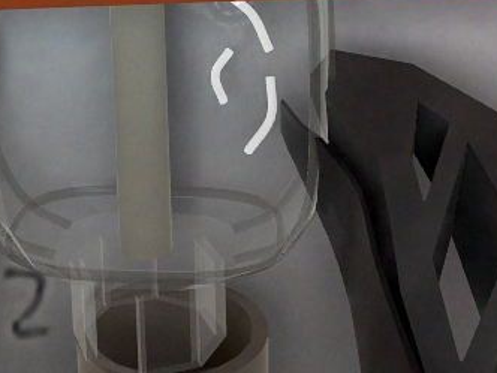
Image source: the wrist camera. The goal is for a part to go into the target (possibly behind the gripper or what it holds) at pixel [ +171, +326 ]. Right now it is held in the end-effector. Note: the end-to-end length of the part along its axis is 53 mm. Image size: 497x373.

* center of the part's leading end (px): (149, 333)
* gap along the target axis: 0.2 mm
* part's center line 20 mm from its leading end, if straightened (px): (142, 187)
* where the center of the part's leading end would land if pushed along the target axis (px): (149, 334)
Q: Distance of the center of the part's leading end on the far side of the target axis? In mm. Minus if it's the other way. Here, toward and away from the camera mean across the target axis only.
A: -1.6
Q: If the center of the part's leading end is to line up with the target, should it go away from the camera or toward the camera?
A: away
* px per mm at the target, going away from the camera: 4.2
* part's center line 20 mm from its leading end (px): (143, 187)
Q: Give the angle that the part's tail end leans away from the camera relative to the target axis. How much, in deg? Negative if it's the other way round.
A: 1
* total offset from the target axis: 3.3 mm
